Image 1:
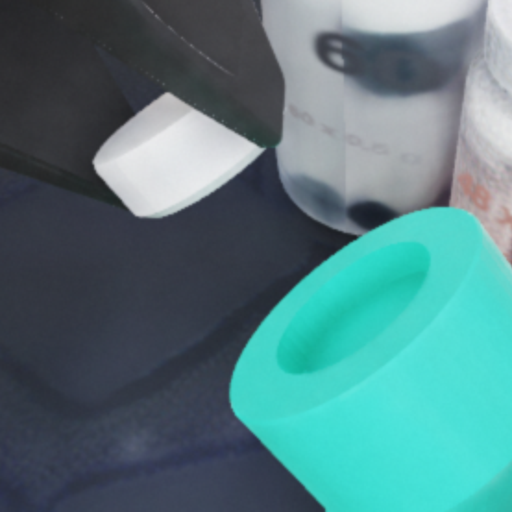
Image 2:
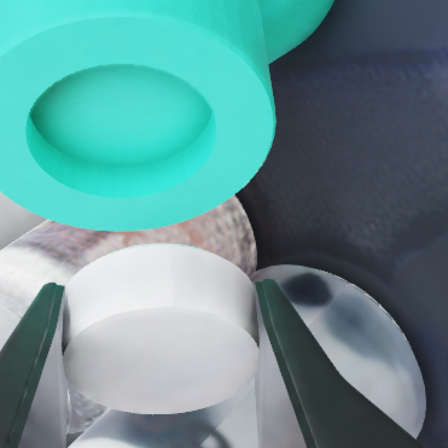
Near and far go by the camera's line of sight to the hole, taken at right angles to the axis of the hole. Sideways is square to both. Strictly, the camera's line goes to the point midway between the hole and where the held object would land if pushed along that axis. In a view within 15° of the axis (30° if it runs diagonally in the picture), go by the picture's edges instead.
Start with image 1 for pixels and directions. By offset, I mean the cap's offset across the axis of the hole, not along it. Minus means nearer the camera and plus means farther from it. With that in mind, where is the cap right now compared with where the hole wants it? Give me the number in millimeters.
+4.4 mm

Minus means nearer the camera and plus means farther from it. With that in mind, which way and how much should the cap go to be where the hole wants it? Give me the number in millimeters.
-4.4 mm

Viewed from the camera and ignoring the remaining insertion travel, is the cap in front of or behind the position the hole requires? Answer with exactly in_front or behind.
behind

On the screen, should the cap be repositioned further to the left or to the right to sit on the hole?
It should be repositioned further to the right.

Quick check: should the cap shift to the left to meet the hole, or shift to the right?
It should shift to the right.

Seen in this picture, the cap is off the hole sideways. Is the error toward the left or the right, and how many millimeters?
Toward the left, 2.5 mm
